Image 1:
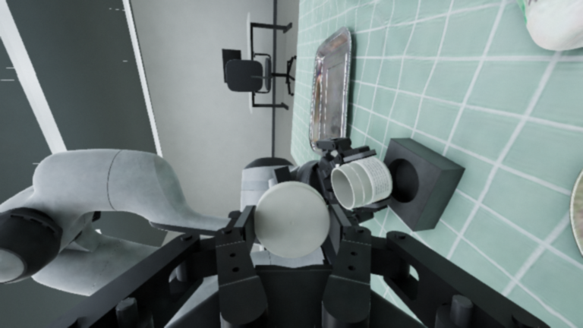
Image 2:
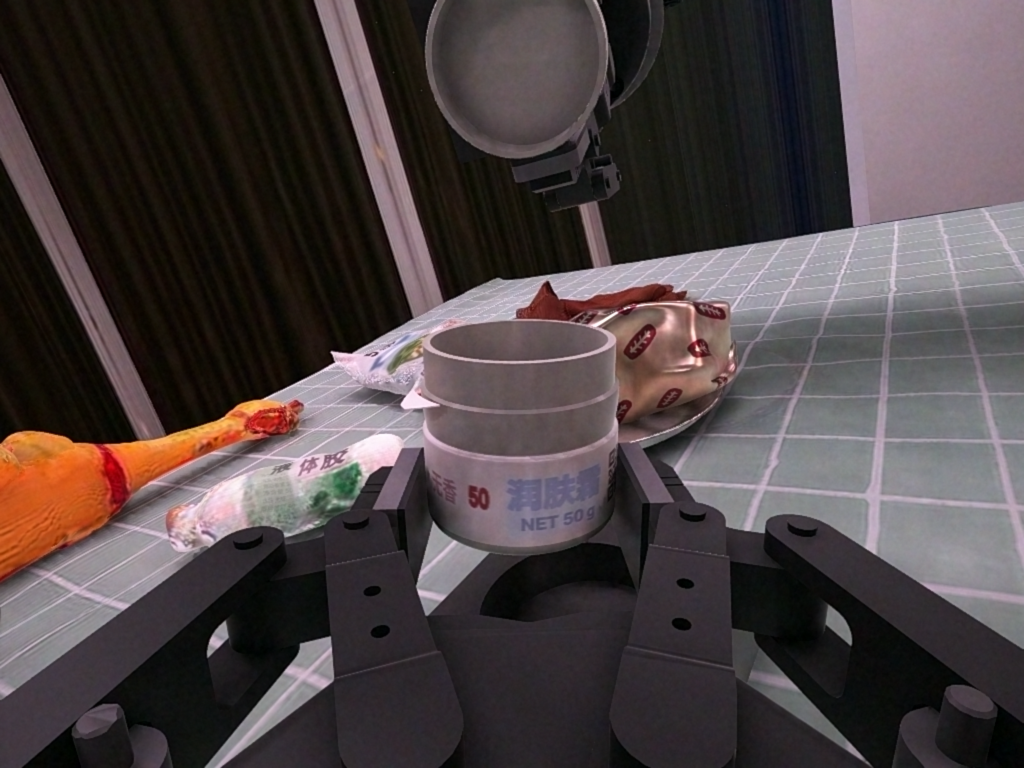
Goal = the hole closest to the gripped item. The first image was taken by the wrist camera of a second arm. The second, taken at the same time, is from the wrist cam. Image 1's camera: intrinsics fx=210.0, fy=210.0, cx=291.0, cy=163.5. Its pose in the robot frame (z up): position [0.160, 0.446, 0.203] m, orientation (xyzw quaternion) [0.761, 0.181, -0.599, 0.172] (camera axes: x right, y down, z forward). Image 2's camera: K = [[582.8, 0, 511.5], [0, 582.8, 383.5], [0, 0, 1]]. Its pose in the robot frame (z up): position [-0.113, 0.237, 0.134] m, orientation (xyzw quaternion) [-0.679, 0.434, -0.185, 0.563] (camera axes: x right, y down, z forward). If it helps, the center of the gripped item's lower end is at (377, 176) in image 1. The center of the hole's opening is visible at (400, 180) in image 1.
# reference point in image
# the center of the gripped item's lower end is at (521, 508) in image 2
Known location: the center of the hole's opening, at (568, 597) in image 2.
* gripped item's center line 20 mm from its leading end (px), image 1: (362, 181)
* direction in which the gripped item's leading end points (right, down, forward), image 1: [0.93, -0.26, 0.24]
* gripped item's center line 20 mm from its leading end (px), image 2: (520, 438)
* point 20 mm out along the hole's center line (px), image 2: (552, 536)
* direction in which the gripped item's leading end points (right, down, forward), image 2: [0.02, 0.95, 0.30]
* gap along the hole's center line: 0.030 m
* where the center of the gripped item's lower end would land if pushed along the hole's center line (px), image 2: (546, 600)
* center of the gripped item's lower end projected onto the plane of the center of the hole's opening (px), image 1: (400, 175)
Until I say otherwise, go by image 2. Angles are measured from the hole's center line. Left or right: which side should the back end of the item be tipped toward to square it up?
Left
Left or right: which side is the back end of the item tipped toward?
Right
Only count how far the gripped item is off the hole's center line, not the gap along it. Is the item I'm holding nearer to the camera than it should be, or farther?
It's farther than it should be.
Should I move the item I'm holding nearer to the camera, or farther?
I should move it nearer.
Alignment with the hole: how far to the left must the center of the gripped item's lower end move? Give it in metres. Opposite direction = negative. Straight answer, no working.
-0.006
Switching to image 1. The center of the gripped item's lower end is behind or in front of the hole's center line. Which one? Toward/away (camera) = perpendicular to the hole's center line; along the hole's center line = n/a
in front
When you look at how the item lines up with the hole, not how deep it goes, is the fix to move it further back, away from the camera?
Yes
